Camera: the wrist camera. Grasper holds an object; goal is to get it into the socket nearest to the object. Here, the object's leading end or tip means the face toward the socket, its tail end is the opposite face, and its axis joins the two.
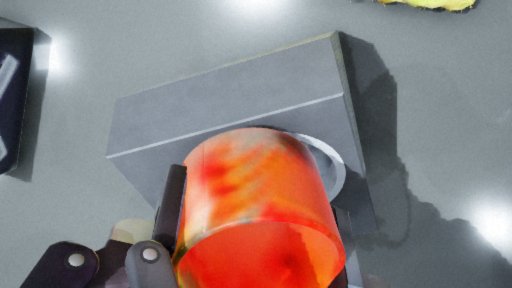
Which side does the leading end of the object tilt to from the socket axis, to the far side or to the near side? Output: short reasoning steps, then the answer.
If it were straight, the object would be seen about 53° from end-on
It's seen about 47° from end-on
Its tail end leans 53 - 47 = 6° to the near side, so its leading end points to the far side
Final answer: Far side

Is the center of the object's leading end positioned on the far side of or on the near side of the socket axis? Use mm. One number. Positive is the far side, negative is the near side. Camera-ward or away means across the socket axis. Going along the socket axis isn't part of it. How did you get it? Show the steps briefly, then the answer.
Leading end at (247, 176), socket at (269, 183)
Gap along the axis ≈ 5.5 mm
Pushed straight in, it lands at (247, 165)
Its miss has a component of 19.2 px to the near side
Scale that way ≈ 1.5 px/mm
Offset = 19.2 / 1.5 = 12.8 mm
Final answer: -12.8

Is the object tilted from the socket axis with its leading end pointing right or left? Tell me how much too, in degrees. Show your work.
Leading end at (247, 176)
30 mm back along its center line: (256, 240)
If it were straight, that would be at (251, 245)
The difference has a component of 4.9 px right
At about 2.9 px/mm, that's 4.9 / 2.9 = 1.7 mm
Its tail end leans asin(1.7 / 30) = 3° that way, so its leading end points left
Final answer: 3° left

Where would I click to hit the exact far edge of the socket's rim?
(271, 219)

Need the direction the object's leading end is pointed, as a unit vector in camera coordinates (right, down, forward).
[-0.11, -0.68, 0.73]

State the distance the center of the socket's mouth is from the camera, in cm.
20.0 cm
